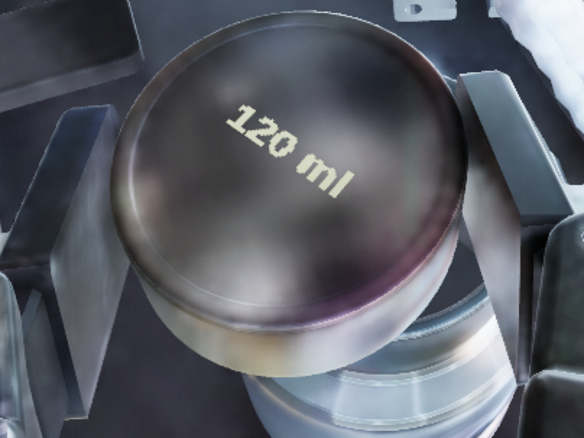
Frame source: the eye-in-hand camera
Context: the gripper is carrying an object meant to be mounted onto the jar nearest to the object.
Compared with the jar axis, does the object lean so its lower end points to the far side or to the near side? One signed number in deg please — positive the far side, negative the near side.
-1

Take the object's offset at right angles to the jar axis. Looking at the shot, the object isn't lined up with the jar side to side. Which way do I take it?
Right

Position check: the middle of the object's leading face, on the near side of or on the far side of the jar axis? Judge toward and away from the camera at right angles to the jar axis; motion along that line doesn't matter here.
Near side
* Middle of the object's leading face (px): (296, 207)
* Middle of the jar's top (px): (385, 185)
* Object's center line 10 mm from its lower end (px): (291, 173)
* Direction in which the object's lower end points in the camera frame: [0.05, 0.64, 0.77]
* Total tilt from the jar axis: 2°
